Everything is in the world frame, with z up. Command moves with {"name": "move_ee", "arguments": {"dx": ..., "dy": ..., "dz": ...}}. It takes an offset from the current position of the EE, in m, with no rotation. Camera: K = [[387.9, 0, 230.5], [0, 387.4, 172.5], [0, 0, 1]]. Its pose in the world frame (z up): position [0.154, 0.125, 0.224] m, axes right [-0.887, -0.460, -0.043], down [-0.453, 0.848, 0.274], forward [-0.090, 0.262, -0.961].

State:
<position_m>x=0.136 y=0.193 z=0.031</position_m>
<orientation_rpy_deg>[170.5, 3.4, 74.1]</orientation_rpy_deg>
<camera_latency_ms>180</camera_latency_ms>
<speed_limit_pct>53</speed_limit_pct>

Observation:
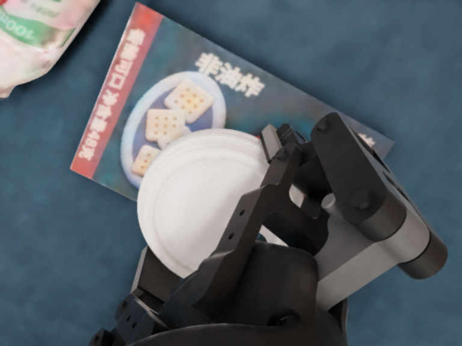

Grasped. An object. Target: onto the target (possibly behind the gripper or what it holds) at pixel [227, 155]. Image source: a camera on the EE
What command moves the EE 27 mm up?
{"name": "move_ee", "arguments": {"dx": 0.000, "dy": 0.000, "dz": 0.027}}
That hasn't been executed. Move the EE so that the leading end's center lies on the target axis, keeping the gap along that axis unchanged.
{"name": "move_ee", "arguments": {"dx": 0.009, "dy": -0.022, "dz": 0.000}}
